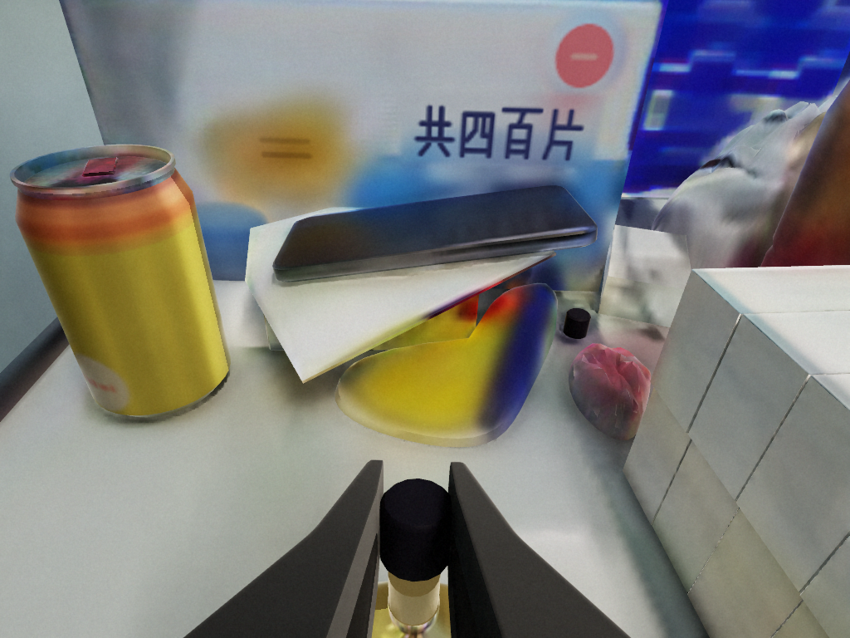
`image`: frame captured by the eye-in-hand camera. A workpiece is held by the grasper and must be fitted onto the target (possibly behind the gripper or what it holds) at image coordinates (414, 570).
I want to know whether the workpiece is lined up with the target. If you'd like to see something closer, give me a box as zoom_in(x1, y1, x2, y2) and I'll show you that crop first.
zoom_in(340, 468, 510, 638)
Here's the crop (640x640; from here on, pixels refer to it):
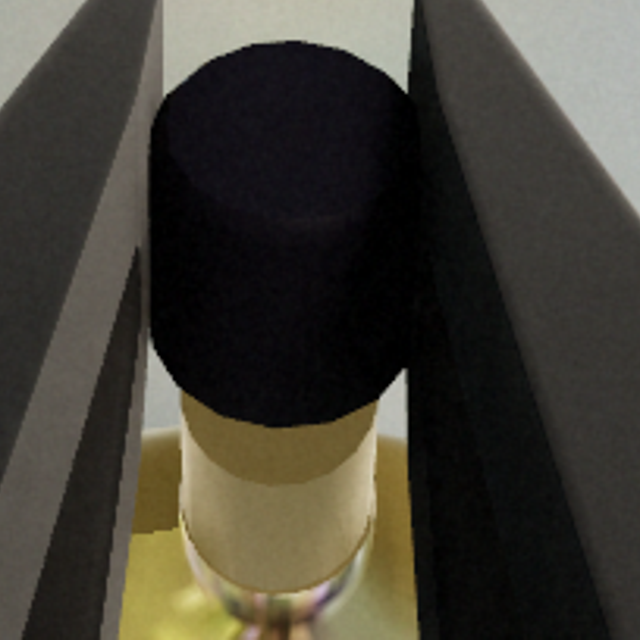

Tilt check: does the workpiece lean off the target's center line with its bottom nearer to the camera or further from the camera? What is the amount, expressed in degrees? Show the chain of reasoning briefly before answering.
If it were straight, the workpiece would be seen about 32° from end-on
It's seen about 42° from end-on
Its top leans 42 - 32 = 10° further from the camera, so its bottom points nearer to the camera
Answer: Nearer, 10°

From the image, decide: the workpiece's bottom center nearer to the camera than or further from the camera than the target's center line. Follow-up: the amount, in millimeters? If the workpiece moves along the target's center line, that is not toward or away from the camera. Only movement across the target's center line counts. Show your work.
Bottom at [283, 318], target at [279, 386]
Gap along the axis ≈ 6.9 mm
Pushed straight on, it lands at [282, 388]
Its miss has a component of 1.3 px nearer to the camera
Scale that way ≈ 16.5 px/mm
Offset = 1.3 / 16.5 = 0.1 mm
Answer: Nearer, 0.1 mm

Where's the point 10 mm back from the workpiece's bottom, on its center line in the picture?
[288, 182]

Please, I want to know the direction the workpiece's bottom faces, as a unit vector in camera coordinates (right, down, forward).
[-0.03, 0.91, 0.40]
